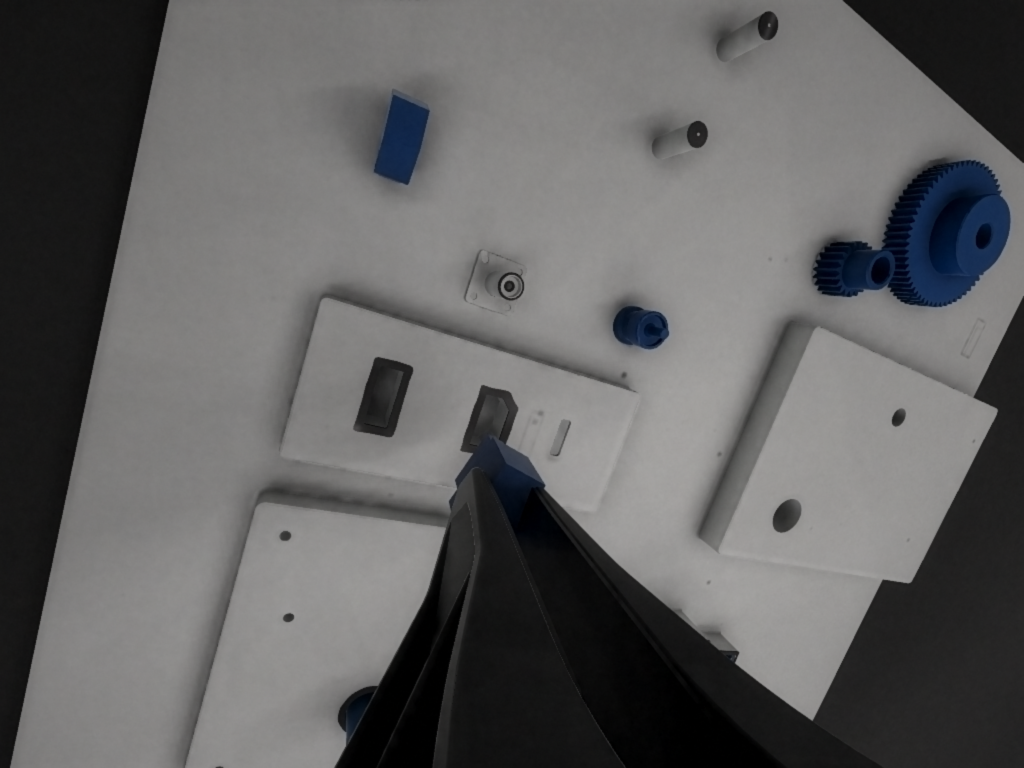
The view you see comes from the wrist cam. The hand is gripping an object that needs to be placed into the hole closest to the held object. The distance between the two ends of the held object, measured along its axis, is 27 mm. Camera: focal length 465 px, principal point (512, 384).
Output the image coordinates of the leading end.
(481, 462)

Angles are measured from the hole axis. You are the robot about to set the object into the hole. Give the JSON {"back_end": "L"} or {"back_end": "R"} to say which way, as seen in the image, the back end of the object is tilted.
{"back_end": "L"}

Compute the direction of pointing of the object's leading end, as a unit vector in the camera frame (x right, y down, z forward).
[-0.23, -0.26, 0.94]

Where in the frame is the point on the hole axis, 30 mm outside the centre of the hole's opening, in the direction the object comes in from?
(520, 457)

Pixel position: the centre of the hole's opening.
(491, 423)

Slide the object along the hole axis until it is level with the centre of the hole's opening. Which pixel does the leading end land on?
(464, 435)

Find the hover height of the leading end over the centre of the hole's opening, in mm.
23.3

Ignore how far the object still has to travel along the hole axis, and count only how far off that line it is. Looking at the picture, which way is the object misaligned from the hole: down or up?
Down

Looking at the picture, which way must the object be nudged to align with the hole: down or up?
Up

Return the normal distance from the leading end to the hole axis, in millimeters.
10.2
